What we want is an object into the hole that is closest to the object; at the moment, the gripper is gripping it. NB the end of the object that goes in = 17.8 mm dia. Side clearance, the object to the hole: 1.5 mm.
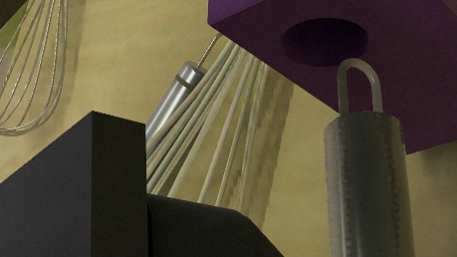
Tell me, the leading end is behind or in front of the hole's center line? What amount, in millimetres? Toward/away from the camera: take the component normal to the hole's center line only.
3.5 mm behind

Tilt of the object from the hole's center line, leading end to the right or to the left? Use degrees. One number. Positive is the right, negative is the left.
-1

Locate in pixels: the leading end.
(357,59)

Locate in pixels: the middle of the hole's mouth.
(324,43)

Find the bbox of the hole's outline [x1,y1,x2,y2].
[280, 17, 369, 66]

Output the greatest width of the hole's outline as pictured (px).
89

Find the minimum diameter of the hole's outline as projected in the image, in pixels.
49

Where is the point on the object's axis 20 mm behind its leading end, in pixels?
(363,135)

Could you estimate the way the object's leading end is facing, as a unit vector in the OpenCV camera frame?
[-0.01, -0.88, 0.47]

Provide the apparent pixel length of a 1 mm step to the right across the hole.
4.3

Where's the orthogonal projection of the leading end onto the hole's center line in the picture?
(324,53)

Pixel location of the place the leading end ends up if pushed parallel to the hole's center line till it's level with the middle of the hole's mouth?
(356,50)

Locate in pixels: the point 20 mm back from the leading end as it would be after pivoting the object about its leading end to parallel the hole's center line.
(361,135)

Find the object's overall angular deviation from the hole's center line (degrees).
1
